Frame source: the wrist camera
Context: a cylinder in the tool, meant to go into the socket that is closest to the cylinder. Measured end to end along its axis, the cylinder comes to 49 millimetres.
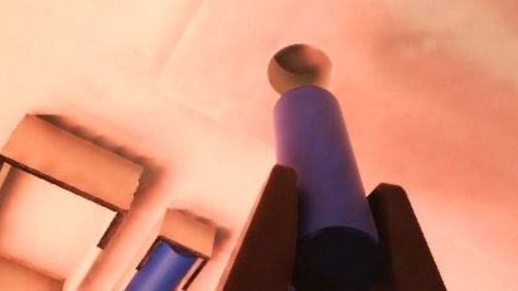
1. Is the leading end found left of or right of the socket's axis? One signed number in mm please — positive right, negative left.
1.9
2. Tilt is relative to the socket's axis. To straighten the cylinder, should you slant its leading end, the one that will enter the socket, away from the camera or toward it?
toward
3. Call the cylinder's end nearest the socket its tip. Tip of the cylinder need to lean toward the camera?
Yes
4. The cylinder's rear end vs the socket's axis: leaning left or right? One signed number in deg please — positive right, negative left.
6
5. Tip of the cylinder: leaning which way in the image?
Left
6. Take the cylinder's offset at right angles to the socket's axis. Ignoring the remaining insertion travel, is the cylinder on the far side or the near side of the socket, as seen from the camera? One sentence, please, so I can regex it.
It is on the near side.
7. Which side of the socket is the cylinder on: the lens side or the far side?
the lens side
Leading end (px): (306, 115)
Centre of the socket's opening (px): (300, 73)
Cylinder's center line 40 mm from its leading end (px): (328, 230)
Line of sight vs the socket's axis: 31 deg
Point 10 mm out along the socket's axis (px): (299, 94)
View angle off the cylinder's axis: 30 deg
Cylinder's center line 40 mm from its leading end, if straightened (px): (302, 246)
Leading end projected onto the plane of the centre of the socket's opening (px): (308, 63)
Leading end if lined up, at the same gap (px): (298, 126)
